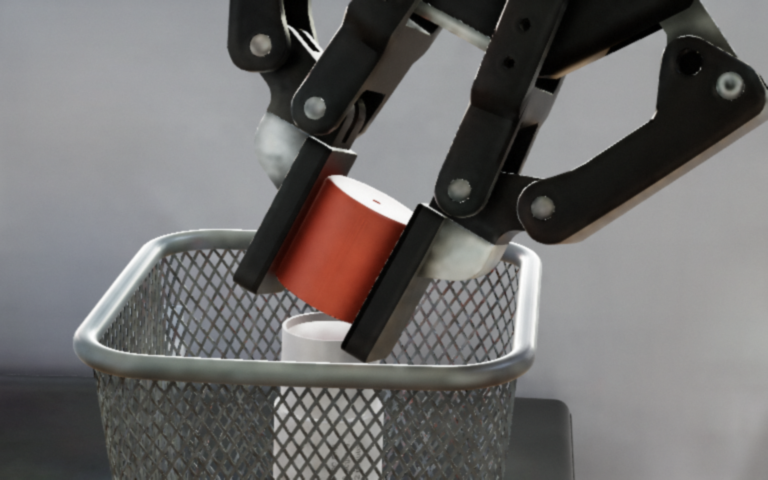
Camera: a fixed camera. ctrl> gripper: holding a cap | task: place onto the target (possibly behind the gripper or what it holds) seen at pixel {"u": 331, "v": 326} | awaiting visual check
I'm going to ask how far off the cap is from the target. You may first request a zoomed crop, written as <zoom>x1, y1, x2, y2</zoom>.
<zoom>230, 110, 480, 360</zoom>
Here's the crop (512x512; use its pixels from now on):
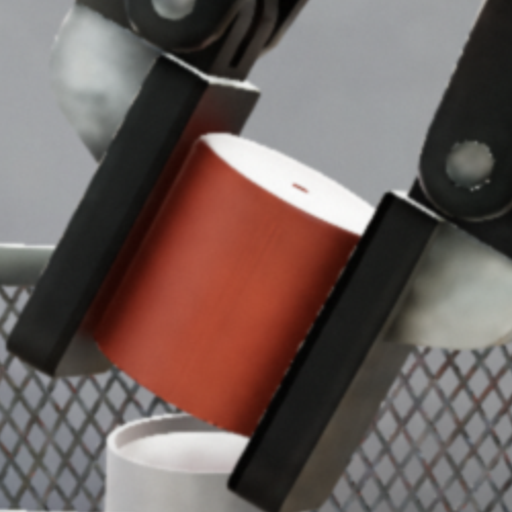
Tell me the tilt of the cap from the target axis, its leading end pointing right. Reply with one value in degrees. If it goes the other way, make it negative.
-26
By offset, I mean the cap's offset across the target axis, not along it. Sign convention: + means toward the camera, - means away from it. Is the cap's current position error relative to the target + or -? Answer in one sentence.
The error is +.
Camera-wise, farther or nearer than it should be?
Nearer
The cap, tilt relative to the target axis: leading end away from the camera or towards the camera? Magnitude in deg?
1 degree towards
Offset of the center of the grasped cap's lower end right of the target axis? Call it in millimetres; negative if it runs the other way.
-1
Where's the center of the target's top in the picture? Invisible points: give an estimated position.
(207,442)
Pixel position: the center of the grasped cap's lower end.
(196,384)
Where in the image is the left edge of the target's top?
(106,440)
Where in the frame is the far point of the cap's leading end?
(196,353)
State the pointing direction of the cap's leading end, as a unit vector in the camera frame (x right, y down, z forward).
[-0.46, 0.86, 0.21]
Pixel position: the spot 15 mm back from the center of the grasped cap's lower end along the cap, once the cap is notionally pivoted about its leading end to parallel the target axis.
(198,256)
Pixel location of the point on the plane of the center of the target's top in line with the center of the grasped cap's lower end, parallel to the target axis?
(194,448)
